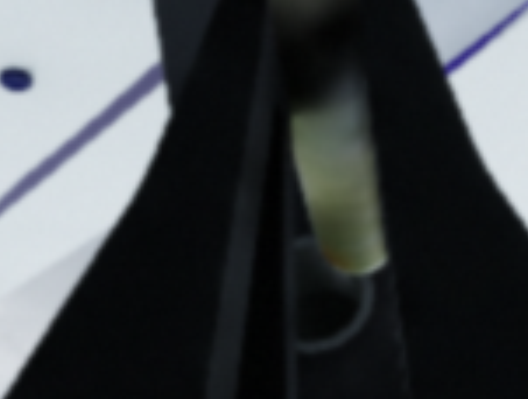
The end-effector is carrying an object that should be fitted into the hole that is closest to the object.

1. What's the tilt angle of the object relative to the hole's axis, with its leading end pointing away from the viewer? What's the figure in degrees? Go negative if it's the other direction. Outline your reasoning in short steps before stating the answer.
If it were straight, the object would be seen about 21° from end-on
It's seen about 27° from end-on
Its tail end leans 27 - 21 = 6° away from the viewer, so its leading end points toward the viewer
So: -6

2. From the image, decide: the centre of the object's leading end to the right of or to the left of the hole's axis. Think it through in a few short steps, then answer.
Leading end at (359, 251), hole at (309, 293)
Gap along the axis ≈ 1.4 mm
Pushed straight in, it lands at (359, 254)
Its miss has a component of 58.9 px to the right
Scale that way ≈ 6.9 px/mm
Offset = 58.9 / 6.9 = 8.5 mm
So: Right

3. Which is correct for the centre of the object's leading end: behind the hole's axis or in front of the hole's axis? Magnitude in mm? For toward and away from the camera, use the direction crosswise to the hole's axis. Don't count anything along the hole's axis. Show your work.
Leading end at (359, 251), hole at (309, 293)
Gap along the axis ≈ 1.4 mm
Pushed straight in, it lands at (359, 254)
Its miss has a component of 24.5 px away from the viewer
Scale that way ≈ 6.42 px/mm
Offset = 24.5 / 6.42 = 3.8 mm
So: Behind, 3.8 mm
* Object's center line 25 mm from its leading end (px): (342, 160)
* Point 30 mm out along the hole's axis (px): (280, 212)
